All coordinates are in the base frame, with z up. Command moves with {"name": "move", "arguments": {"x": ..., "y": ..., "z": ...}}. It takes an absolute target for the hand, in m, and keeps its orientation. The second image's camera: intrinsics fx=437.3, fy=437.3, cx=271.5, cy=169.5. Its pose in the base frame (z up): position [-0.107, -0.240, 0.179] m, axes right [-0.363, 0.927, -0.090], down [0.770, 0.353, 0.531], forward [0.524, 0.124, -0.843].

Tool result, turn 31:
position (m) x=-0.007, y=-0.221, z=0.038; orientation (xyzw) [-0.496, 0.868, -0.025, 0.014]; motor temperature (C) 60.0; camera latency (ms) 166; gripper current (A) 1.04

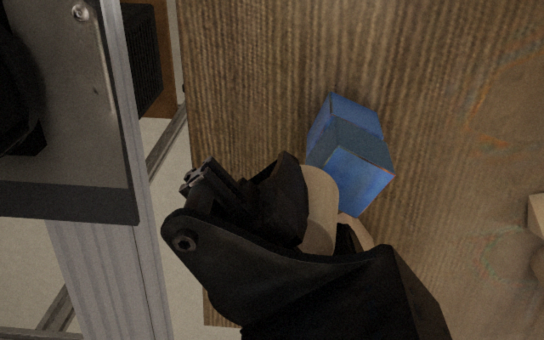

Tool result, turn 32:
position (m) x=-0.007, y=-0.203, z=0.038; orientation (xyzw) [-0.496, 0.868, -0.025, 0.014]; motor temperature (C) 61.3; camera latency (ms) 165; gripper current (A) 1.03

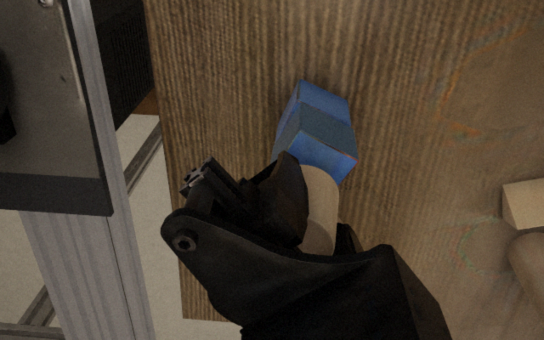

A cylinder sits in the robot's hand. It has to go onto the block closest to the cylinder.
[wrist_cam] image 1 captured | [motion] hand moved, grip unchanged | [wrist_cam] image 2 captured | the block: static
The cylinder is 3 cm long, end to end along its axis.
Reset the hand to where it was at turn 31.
{"name": "move", "arguments": {"x": -0.007, "y": -0.221, "z": 0.038}}

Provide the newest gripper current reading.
1.03 A
